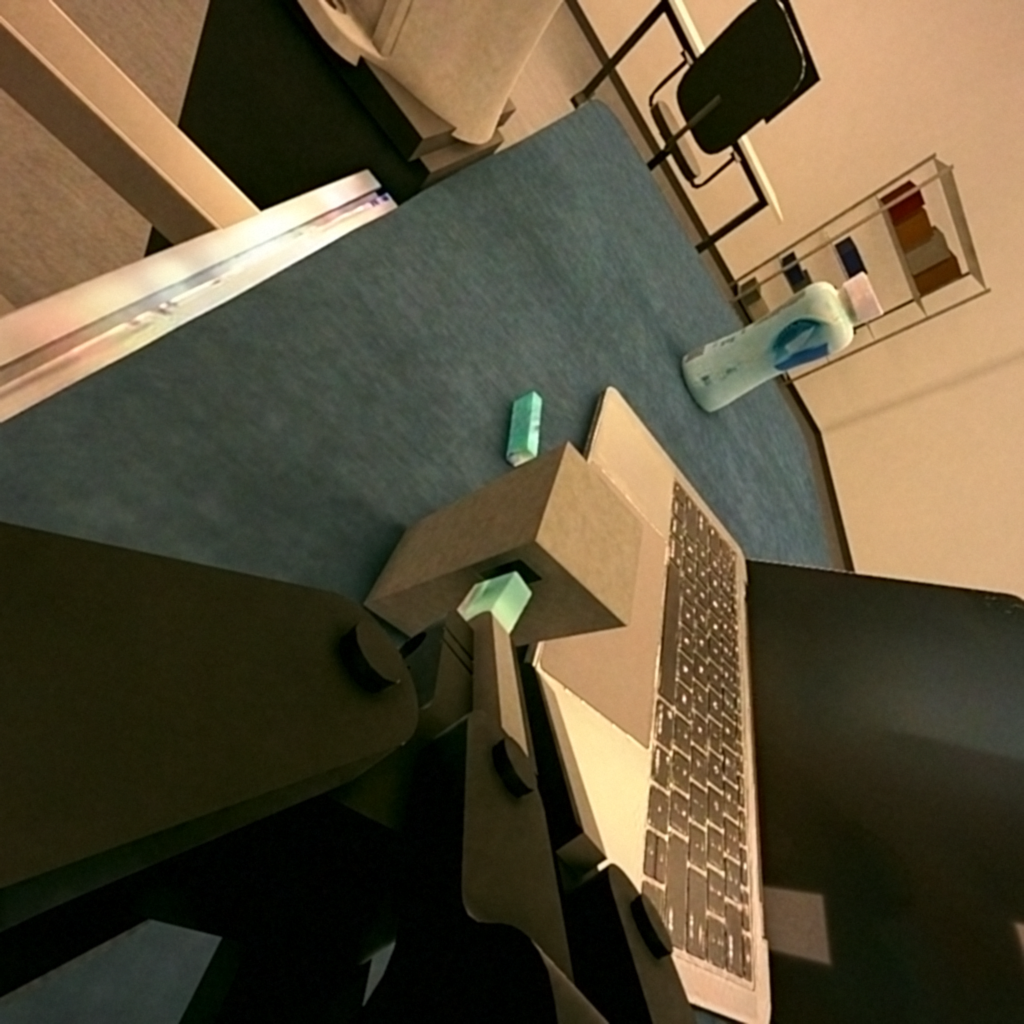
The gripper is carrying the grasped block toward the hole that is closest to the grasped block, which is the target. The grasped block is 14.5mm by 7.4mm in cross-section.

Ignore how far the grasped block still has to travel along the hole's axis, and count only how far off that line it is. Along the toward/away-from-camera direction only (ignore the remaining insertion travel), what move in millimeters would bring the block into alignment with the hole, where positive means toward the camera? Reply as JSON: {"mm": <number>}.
{"mm": -1.9}

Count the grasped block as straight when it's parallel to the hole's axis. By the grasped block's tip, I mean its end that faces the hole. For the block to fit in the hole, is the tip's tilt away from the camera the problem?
Yes

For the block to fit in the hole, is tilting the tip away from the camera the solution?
No

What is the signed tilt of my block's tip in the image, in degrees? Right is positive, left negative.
10°

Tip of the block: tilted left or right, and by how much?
Right by 10°
